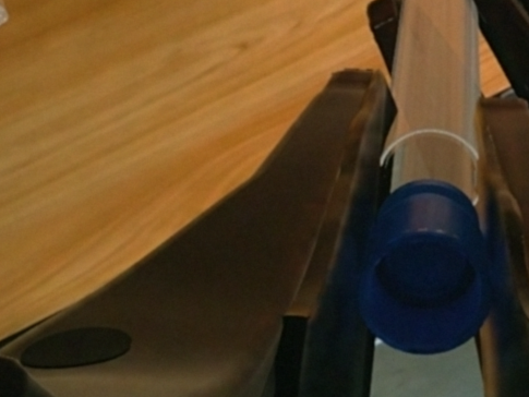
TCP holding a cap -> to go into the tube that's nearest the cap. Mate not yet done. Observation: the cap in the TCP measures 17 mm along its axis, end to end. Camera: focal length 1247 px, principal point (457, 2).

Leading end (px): (428, 221)
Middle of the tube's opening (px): (430, 177)
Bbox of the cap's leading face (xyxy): [377, 173, 478, 267]
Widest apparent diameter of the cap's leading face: 102 px
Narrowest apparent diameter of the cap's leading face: 93 px
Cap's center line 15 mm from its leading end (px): (424, 286)
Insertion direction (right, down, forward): [0.01, -0.35, 0.94]
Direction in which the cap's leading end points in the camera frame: [0.00, -0.25, 0.97]

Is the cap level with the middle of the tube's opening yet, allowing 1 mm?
No
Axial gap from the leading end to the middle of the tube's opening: 6.7 mm
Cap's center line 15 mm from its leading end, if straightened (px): (424, 301)

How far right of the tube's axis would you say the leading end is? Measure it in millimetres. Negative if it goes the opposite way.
0.0

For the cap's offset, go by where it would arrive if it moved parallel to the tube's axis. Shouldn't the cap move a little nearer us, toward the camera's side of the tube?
Yes

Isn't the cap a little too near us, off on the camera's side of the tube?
No

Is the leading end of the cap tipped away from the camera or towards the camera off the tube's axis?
Away
